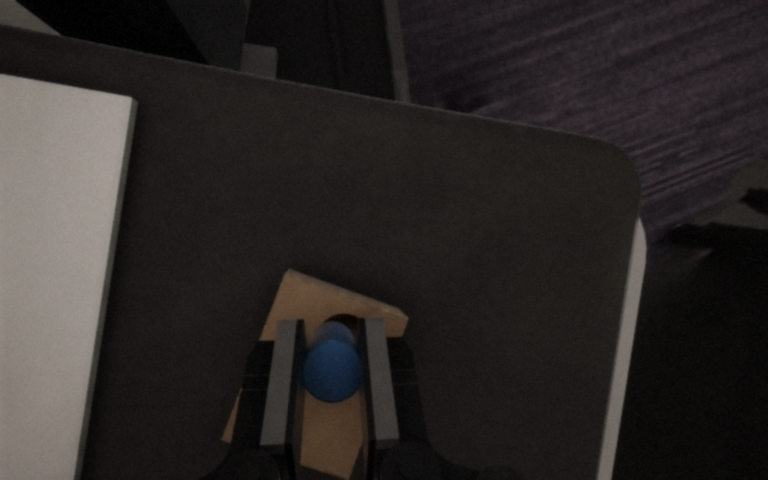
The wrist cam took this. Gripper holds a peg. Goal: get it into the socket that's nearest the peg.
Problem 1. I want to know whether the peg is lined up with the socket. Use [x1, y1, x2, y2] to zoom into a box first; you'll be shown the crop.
[270, 290, 420, 440]
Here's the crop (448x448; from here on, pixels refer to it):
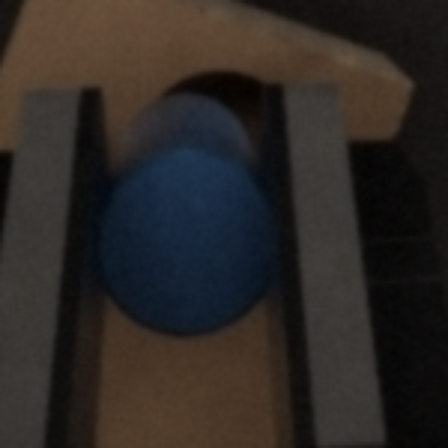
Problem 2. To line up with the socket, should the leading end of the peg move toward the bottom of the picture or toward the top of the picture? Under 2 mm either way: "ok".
ok
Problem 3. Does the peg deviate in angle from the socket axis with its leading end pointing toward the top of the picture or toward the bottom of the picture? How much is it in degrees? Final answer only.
Down, 4.9°
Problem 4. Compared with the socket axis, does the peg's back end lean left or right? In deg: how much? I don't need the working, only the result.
Left, 0.5°
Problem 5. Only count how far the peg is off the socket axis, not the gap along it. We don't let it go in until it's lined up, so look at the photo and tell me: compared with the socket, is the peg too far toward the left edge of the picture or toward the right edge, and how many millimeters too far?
Toward the left edge, 4.3 mm
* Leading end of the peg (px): [184, 159]
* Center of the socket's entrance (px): [218, 152]
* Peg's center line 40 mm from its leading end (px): [186, 223]
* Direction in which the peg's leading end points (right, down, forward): [-0.12, 0.07, 0.99]
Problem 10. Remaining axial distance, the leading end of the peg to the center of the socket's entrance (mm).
Hard to tell when looking along the axis: roughly 0 to 12 mm. A side view would settle it.
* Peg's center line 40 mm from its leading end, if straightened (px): [190, 259]
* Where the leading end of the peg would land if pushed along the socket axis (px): [183, 154]
